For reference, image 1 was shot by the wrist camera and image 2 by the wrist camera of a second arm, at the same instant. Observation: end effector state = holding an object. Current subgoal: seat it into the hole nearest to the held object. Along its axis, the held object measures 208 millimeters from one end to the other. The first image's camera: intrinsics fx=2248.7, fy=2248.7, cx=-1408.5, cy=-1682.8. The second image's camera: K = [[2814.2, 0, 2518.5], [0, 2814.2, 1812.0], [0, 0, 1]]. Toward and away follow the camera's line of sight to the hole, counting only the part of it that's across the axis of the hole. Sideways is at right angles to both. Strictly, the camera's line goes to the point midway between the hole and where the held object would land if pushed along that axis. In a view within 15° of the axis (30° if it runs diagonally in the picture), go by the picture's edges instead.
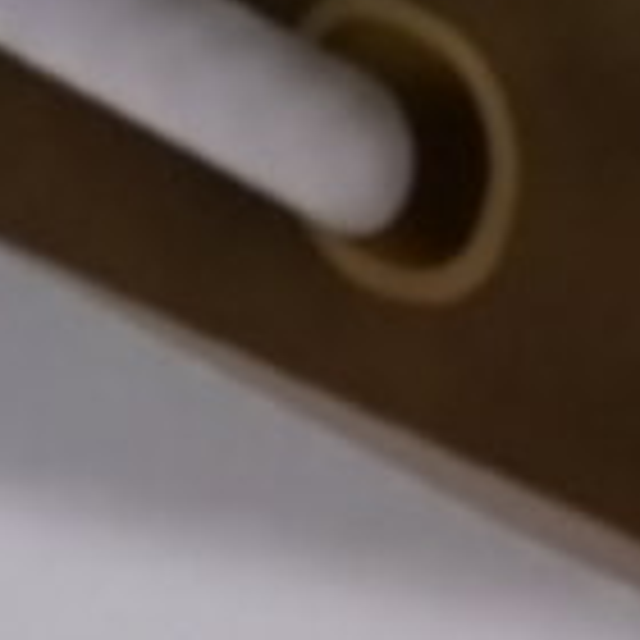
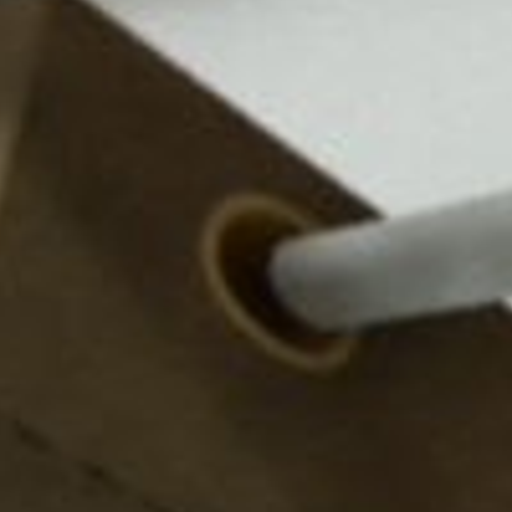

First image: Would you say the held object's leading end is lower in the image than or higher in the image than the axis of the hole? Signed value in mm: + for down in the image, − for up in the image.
2
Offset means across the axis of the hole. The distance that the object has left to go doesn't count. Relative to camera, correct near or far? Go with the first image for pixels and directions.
Near
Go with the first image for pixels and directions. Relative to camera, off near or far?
Far
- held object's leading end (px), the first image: [347, 149]
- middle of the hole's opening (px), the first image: [389, 139]
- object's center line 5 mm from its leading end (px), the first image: [268, 106]
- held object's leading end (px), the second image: [313, 284]
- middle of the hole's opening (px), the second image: [285, 282]
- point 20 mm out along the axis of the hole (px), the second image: [442, 247]
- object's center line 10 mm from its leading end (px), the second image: [391, 268]
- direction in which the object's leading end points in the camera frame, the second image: [-0.95, -0.02, 0.31]
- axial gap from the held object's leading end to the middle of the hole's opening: 0 mm
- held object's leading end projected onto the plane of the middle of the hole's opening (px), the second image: [310, 285]
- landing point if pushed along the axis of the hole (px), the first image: [355, 153]
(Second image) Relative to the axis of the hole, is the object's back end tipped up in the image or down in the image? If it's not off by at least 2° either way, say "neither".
neither
